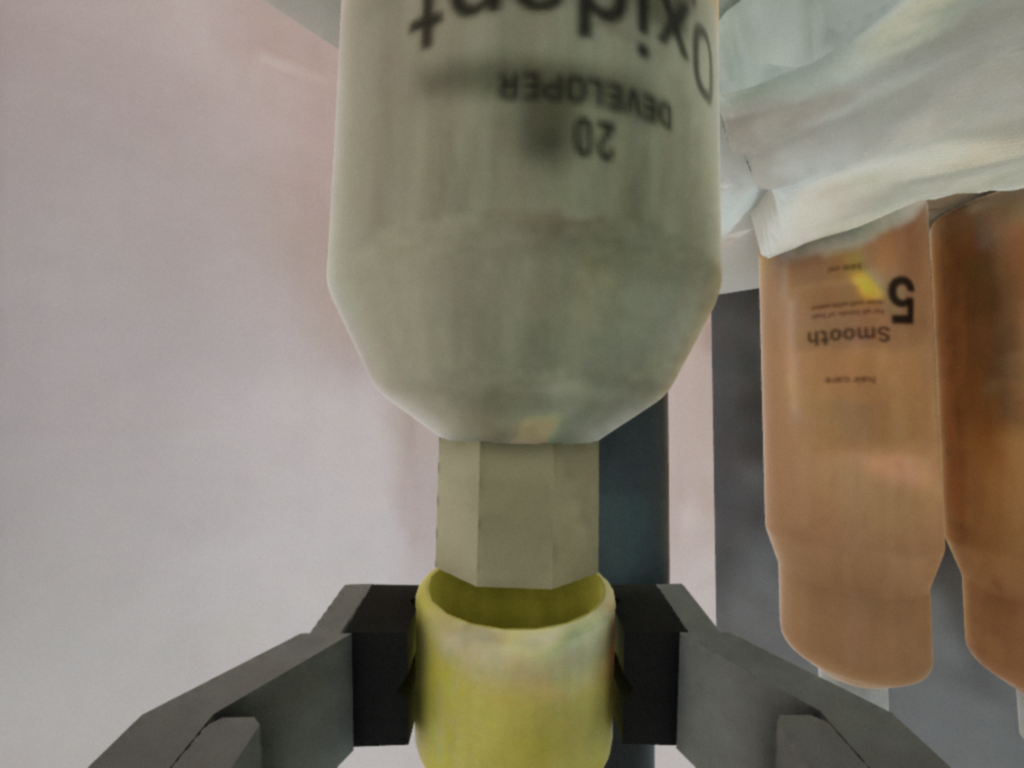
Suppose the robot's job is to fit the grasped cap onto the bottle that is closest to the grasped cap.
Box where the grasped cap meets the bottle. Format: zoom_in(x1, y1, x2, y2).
zoom_in(380, 478, 670, 768)
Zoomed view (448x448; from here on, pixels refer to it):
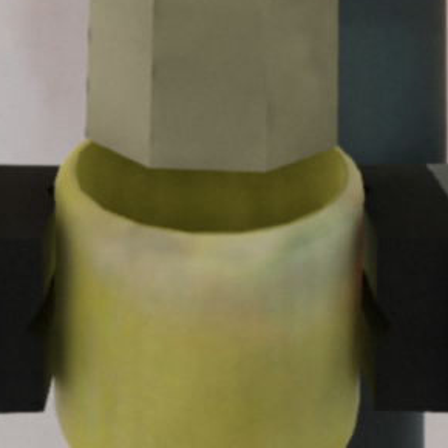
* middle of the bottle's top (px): (212, 125)
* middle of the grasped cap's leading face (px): (209, 160)
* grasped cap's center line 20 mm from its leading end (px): (207, 339)
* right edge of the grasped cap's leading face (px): (360, 163)
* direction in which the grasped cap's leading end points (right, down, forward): [0.01, -1.00, 0.00]
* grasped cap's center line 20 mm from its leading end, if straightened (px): (206, 347)
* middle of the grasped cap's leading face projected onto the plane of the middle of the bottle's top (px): (209, 126)
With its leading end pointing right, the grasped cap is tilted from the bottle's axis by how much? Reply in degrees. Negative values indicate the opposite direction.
0
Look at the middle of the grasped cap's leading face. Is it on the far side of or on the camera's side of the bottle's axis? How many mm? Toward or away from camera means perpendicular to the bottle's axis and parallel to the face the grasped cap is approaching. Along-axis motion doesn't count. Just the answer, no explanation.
0 mm
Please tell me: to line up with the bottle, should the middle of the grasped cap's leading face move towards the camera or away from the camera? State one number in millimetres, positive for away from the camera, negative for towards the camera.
0
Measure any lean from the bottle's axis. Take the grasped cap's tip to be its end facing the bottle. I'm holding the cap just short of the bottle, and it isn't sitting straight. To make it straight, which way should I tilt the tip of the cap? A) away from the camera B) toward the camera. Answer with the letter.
A
